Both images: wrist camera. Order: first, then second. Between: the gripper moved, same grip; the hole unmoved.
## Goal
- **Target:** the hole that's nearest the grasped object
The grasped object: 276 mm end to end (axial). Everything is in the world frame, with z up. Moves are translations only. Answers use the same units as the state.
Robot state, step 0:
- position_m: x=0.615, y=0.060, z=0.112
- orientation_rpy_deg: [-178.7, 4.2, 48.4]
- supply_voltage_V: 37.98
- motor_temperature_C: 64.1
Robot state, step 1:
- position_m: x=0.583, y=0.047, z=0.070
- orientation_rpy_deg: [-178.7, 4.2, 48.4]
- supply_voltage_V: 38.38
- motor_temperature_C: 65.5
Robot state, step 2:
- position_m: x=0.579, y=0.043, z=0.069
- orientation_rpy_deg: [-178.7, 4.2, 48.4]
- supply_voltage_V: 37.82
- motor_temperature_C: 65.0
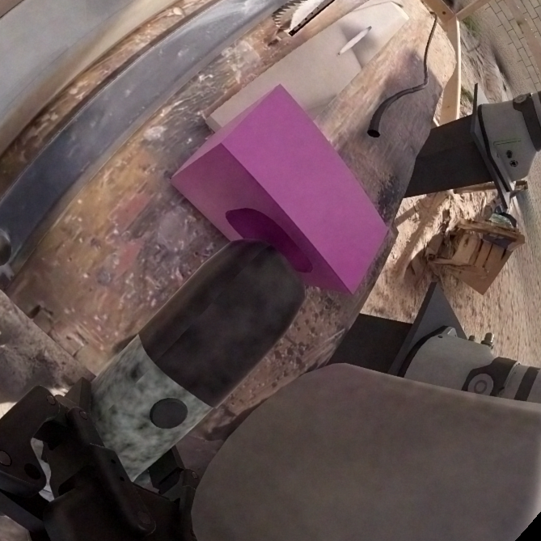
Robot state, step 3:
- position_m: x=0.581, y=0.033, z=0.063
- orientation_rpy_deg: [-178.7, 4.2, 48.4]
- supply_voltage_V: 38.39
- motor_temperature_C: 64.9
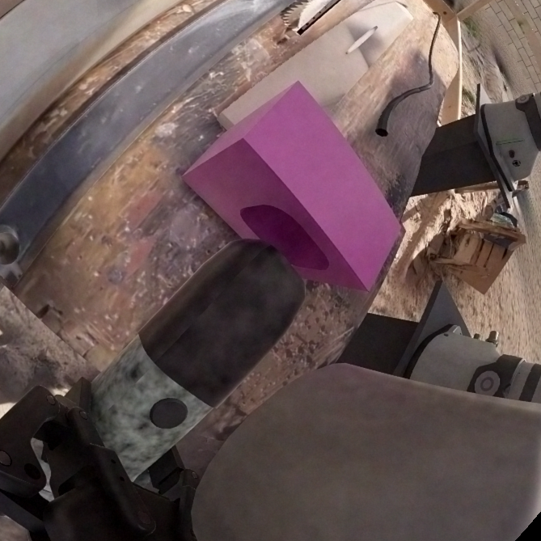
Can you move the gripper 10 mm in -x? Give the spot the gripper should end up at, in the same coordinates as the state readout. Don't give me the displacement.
x=0.571, y=0.033, z=0.063
